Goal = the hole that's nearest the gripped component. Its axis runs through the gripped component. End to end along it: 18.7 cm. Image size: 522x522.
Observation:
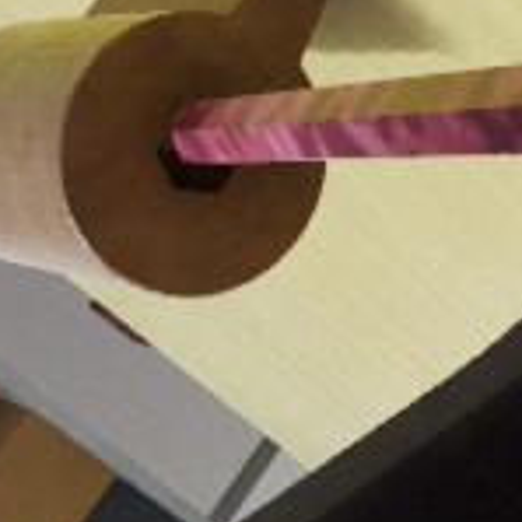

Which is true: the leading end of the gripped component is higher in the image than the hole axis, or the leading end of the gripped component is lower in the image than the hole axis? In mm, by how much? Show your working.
Leading end at (201, 132), hole at (199, 153)
Gap along the axis ≈ 3.1 mm
Pushed straight in, it lands at (190, 132)
Its miss has a component of 20.8 px toward the top of the picture
Scale that way ≈ 9.37 px/mm
Offset = 20.8 / 9.37 = 2.2 mm
Answer: Higher, 2.2 mm

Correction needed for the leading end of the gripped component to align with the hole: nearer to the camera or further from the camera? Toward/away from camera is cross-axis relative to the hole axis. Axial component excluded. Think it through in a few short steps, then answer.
Leading end at (201, 132), hole at (199, 153)
Gap along the axis ≈ 3.1 mm
Pushed straight in, it lands at (190, 132)
Its miss has a component of 10.2 px nearer to the camera
Scale that way ≈ 8.79 px/mm
Offset = 10.2 / 8.79 = 1.2 mm
Answer: Further

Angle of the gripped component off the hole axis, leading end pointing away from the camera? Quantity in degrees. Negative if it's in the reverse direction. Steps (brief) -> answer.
If it were straight, the gripped component would be seen about 23° from end-on
It's seen about 16° from end-on
Its back end leans 23 - 16 = 7° nearer to the camera, so its leading end points further from the camera
Answer: 7

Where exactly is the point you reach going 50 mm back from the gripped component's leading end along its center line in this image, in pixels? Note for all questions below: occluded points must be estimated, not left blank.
(372, 120)

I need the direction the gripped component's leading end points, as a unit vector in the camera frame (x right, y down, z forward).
[-0.47, 0.07, 0.88]

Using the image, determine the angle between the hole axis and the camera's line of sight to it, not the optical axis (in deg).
23°

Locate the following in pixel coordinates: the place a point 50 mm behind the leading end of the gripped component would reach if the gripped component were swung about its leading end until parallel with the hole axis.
(435, 145)
